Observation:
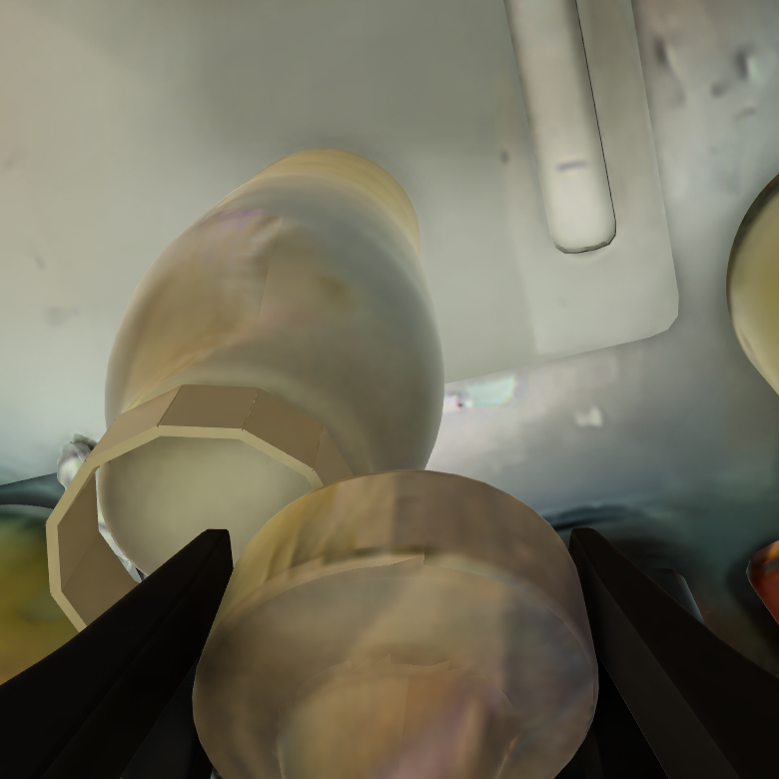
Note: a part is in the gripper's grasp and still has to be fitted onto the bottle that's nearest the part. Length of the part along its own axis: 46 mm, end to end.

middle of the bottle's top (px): (200, 563)
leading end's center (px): (404, 608)
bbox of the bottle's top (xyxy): [45, 424, 352, 688]
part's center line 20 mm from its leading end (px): (404, 742)
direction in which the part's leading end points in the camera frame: [-0.05, -0.36, 0.93]
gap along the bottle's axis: 4.7 mm
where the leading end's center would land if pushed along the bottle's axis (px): (404, 585)
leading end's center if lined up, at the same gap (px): (192, 585)
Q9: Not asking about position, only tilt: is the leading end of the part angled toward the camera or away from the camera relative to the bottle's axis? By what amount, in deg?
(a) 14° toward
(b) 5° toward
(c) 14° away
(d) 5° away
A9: b
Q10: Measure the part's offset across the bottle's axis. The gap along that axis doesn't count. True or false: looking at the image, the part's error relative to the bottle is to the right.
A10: True
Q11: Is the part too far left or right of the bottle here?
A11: right
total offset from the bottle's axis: 26.3 mm
